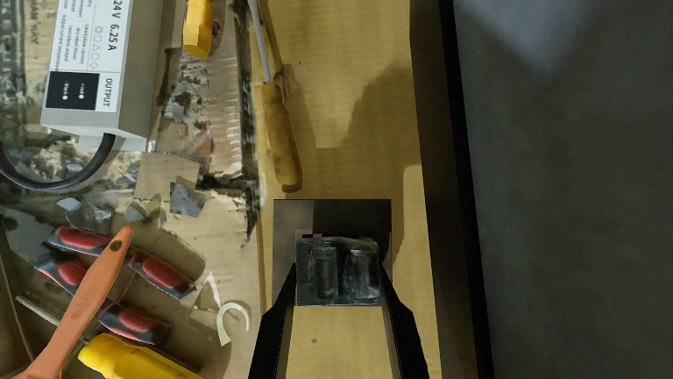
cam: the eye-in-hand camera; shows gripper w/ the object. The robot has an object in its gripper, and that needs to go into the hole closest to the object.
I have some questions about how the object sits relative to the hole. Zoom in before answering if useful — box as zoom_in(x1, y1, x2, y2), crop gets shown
zoom_in(270, 210, 420, 360)
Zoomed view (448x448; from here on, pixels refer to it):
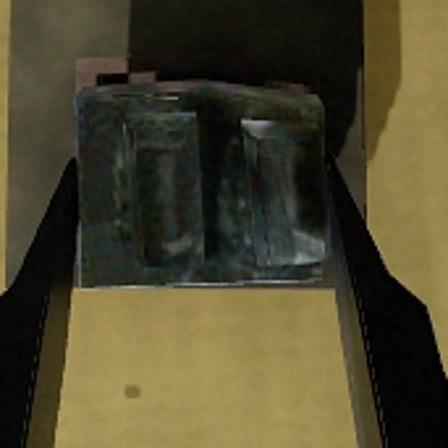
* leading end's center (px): (201, 170)
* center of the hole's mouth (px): (202, 157)
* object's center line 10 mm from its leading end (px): (200, 189)
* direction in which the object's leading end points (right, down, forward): [0.01, -0.04, 1.00]
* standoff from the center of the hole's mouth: 1.20 cm
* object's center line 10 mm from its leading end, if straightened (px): (200, 185)
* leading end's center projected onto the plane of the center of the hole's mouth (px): (201, 155)
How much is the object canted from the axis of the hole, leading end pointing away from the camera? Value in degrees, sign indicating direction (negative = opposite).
-6
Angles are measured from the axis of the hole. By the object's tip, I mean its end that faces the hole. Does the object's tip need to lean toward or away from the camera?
It needs to lean away from the camera.
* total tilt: 6°
